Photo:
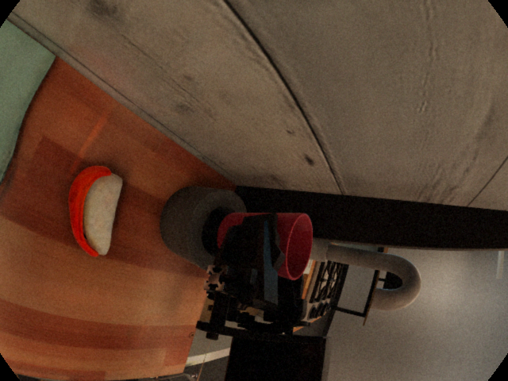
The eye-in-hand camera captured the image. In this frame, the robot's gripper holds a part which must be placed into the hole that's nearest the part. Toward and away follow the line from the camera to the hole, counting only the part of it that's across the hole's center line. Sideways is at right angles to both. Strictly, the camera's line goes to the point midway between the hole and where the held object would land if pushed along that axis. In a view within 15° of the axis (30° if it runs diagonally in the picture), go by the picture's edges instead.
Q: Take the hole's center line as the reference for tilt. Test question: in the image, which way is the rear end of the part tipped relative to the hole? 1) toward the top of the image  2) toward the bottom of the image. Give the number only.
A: 1
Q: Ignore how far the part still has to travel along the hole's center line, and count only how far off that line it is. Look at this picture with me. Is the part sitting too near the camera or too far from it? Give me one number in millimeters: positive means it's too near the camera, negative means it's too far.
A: +2 mm
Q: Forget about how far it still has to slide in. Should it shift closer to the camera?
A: No
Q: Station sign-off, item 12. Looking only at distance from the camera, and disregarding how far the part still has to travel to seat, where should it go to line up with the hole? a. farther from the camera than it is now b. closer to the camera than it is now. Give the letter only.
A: a
